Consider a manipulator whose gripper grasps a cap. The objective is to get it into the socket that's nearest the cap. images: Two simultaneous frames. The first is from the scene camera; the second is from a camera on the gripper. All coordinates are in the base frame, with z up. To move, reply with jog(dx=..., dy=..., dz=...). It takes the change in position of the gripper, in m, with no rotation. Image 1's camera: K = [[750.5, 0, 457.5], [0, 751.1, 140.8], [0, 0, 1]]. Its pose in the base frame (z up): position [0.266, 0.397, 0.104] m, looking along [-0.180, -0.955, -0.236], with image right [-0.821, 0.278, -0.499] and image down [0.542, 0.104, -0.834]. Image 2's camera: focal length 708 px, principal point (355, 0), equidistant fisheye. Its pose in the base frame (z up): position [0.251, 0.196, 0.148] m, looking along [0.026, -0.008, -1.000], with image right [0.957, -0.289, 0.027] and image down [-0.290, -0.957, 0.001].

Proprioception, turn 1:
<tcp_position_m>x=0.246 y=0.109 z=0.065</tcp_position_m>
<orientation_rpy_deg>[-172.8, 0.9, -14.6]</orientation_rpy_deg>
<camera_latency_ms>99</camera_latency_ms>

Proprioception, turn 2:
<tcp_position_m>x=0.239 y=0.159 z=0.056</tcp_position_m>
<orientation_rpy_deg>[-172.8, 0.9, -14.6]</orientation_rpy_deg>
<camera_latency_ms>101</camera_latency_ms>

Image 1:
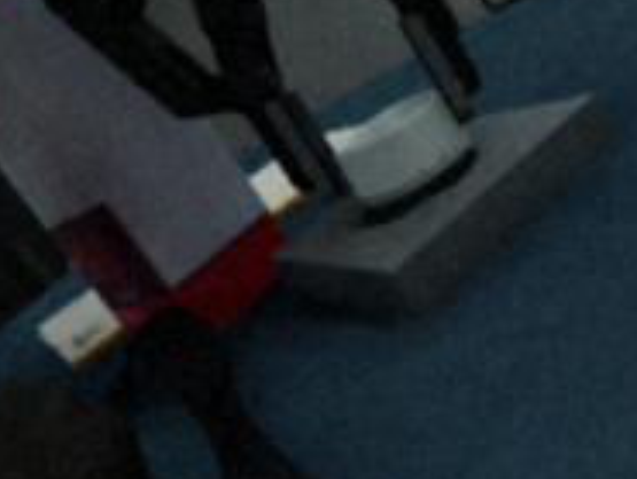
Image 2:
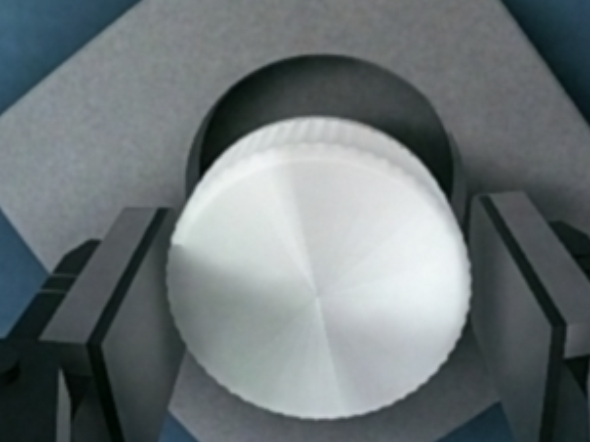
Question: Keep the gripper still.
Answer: jog(dx=0.000, dy=0.000, dz=0.000)
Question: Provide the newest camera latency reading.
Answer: 101 ms
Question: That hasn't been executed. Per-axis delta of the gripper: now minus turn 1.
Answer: x=-0.007 y=0.050 z=-0.009
